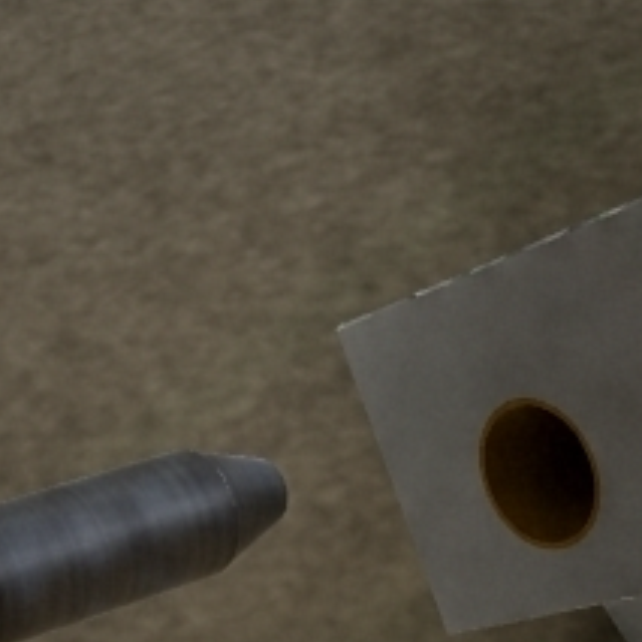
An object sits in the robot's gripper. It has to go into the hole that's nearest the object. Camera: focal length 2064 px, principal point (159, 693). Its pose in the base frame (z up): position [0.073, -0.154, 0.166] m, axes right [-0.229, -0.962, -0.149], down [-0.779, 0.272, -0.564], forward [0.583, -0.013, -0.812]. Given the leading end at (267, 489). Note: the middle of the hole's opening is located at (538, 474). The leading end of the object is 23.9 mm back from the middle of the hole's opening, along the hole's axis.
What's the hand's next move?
Tilt the object's rear end 3° down in the image and 4° away from the camera, pivoting on its leading end. Shift the object 6.1 mm down in the image and 2.0 mm away from the camera. Then guide it straight in.
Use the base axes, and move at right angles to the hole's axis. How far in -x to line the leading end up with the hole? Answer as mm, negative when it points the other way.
3.8
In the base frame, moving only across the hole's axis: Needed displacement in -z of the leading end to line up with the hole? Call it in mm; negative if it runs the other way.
5.1
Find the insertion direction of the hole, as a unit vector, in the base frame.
[0.41, -0.84, -0.35]
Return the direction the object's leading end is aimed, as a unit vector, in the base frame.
[0.40, -0.81, -0.43]
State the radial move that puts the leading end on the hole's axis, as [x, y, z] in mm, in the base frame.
[-3.8, 0.3, -5.1]
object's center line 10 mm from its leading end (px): (147, 528)
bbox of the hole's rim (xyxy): [484, 405, 594, 542]
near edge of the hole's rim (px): (587, 455)
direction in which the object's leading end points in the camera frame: [0.75, -0.29, 0.59]
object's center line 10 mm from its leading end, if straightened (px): (145, 539)
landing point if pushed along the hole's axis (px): (523, 385)
